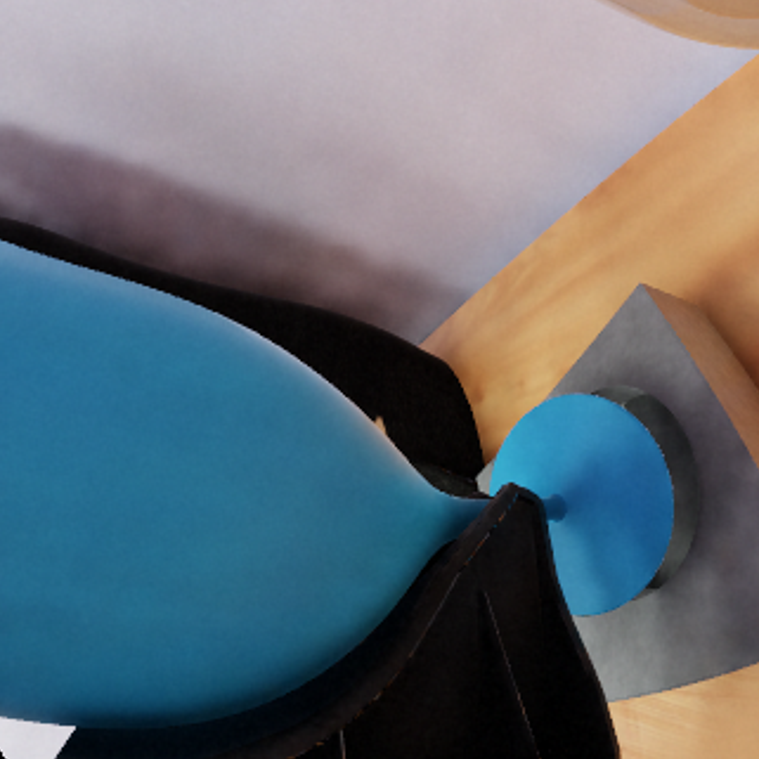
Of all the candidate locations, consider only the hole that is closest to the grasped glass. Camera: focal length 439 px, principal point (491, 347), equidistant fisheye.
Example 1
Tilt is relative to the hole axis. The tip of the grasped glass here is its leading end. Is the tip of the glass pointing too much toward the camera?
No

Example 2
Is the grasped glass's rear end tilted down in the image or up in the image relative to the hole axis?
down

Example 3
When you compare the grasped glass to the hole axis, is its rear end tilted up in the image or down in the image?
down

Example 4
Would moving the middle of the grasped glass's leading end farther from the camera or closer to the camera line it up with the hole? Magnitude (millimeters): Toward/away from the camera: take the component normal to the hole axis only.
farther, 1.3 mm

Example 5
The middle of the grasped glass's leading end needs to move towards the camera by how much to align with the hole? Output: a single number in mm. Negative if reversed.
-1.3

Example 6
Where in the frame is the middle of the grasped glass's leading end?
(570, 506)

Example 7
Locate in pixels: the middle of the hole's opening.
(607, 494)

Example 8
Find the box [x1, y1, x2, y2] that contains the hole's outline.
[542, 386, 699, 601]

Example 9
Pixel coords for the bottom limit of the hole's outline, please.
(610, 601)

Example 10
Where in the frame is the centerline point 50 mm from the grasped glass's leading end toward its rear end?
(450, 518)

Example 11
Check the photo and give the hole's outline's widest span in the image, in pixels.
216 px

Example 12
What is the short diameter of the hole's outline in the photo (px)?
157 px

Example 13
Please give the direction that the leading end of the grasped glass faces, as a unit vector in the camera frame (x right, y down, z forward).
[0.73, 0.19, 0.66]

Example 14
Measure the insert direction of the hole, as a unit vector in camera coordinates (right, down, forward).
[0.87, 0.16, 0.47]

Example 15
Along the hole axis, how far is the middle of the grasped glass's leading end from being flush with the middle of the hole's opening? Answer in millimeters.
19.1 mm

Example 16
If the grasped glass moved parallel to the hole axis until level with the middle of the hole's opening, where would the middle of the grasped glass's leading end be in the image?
(610, 503)
